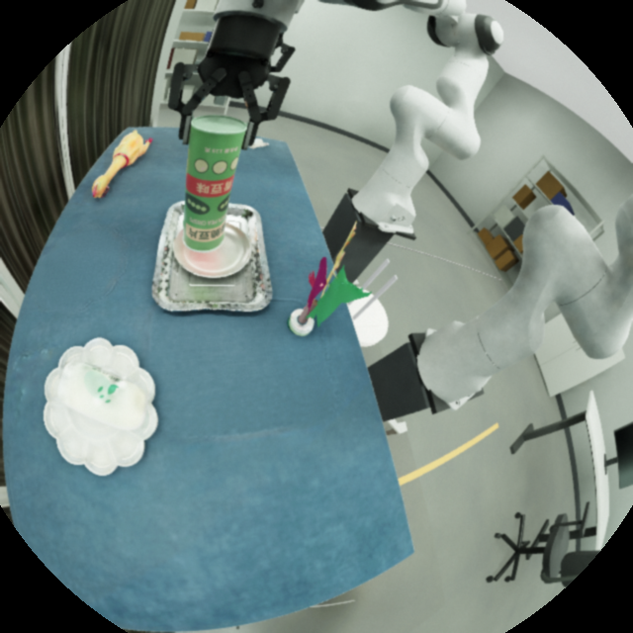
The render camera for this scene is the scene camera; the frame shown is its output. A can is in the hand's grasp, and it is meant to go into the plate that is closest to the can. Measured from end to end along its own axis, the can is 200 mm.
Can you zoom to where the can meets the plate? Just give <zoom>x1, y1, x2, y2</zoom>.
<zoom>50, 110, 300, 360</zoom>
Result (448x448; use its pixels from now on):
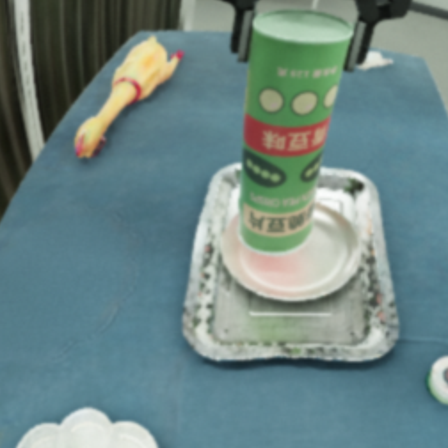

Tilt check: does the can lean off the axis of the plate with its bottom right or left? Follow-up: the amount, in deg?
1° right

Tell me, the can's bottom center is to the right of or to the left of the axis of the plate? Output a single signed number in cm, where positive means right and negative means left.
-1.79

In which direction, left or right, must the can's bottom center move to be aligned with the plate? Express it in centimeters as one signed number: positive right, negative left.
1.79

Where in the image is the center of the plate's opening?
(291, 242)

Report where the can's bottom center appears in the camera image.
(274, 230)

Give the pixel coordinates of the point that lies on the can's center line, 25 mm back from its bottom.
(276, 210)

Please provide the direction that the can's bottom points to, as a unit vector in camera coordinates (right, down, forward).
[-0.37, 0.49, 0.79]

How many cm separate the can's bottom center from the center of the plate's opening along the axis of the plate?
1.15 cm

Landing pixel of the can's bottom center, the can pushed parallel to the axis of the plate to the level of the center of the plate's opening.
(273, 238)
